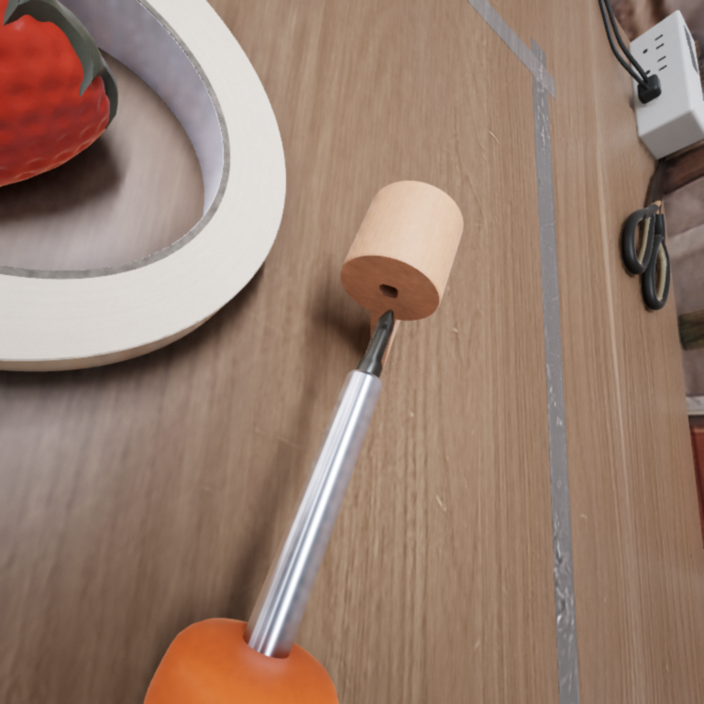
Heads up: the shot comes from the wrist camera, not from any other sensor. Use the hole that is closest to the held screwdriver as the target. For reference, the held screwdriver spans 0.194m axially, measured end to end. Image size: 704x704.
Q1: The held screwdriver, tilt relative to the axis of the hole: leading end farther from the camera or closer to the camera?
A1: farther
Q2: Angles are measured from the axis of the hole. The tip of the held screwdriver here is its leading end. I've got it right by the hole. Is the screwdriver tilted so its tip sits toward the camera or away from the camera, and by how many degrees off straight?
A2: Tip away from the camera, 2°
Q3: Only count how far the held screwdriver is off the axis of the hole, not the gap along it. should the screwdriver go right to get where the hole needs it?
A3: no
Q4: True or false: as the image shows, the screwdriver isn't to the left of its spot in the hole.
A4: True
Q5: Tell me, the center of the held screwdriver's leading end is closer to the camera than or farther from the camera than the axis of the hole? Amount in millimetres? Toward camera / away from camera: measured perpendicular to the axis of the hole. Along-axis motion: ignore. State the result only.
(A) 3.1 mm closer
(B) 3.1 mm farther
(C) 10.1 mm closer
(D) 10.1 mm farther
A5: A
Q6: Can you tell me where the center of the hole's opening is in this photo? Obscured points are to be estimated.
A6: (388, 291)
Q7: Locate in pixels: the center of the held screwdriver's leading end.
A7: (390, 310)
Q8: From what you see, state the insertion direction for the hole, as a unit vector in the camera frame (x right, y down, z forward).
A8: [0.34, -0.86, 0.38]
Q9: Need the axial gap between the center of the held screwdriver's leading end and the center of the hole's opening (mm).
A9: 7.1
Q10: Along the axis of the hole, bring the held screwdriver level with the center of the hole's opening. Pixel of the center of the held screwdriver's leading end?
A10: (399, 288)
